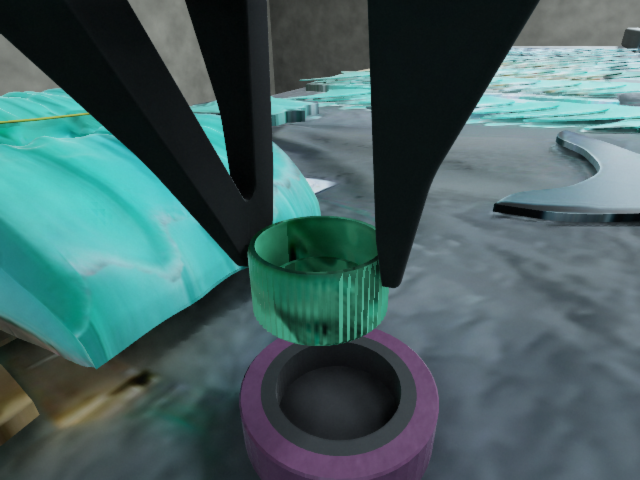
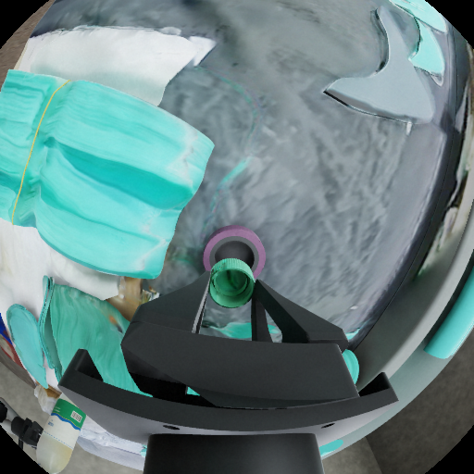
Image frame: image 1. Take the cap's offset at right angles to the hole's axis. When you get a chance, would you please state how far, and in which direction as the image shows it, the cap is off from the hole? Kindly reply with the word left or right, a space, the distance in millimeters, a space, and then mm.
left 4.3 mm

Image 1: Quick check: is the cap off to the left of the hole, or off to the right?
It's off to the left.

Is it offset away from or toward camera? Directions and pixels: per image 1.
Toward

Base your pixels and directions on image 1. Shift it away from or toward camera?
Away

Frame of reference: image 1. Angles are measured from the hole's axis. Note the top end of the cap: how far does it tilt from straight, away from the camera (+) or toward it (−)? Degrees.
3°

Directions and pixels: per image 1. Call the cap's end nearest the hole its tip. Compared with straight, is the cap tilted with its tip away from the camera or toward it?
It's tilted with its tip toward the camera.

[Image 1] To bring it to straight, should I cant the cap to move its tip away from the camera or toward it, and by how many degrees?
Tip away from the camera, 3°
